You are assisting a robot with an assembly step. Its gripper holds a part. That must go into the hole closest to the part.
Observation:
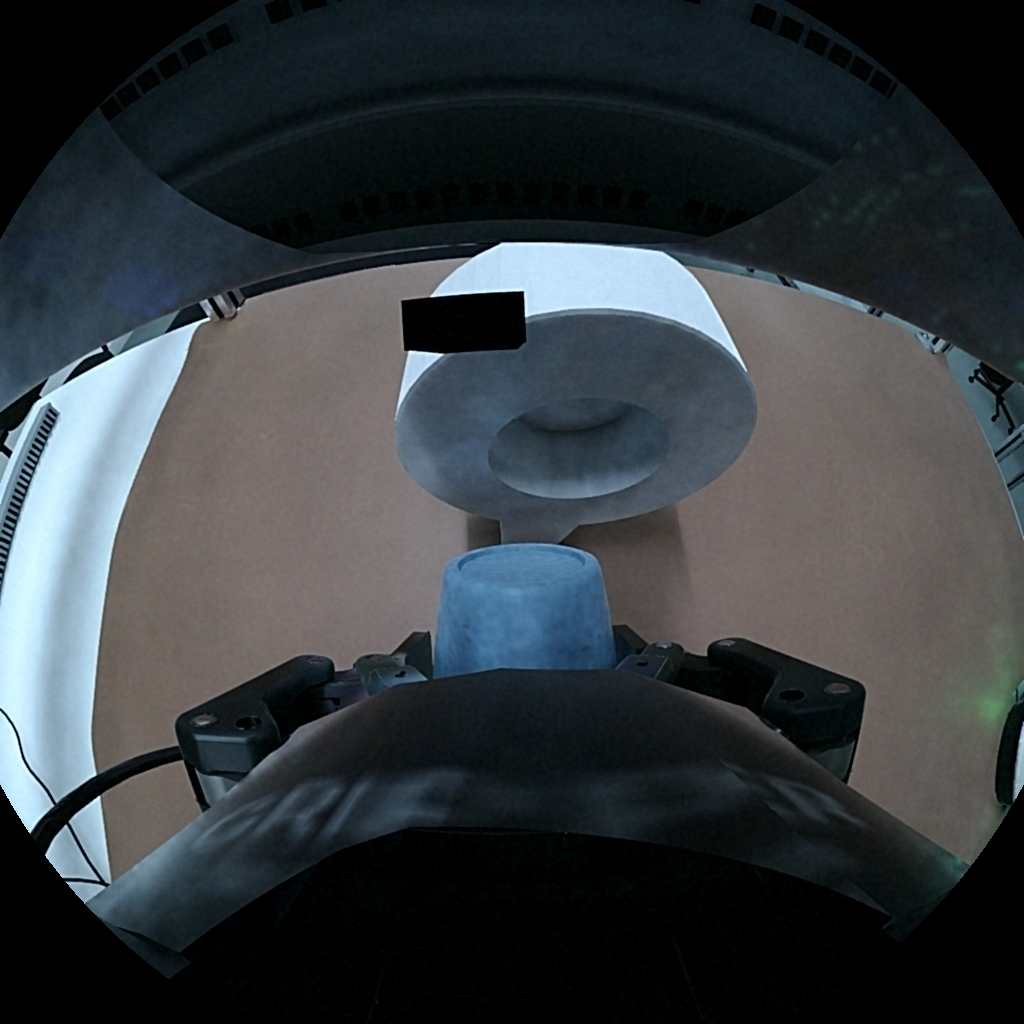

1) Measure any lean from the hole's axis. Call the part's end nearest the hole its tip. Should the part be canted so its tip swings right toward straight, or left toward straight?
Left
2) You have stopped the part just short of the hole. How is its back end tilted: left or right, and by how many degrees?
Left, 2.1°
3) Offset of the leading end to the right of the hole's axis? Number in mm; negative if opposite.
-23.5
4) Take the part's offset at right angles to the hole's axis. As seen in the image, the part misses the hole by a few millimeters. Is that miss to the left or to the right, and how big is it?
To the left, 23.5 mm
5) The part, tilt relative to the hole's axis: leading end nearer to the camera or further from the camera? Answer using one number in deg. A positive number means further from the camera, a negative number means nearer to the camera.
-33.6
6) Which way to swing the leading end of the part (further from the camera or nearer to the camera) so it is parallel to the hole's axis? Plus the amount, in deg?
further, 33.6°
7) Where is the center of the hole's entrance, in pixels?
(580, 457)
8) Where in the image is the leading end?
(521, 560)
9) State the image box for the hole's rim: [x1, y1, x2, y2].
[488, 397, 670, 498]
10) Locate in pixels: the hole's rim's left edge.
(488, 464)
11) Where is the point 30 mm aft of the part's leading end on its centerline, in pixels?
(524, 639)
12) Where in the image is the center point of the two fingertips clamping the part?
(523, 653)
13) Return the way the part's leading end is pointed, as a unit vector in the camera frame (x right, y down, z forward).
[-0.04, -0.99, -0.16]
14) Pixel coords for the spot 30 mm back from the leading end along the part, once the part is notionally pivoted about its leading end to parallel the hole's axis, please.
(523, 649)
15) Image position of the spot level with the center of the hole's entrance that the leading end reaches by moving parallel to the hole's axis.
(518, 458)
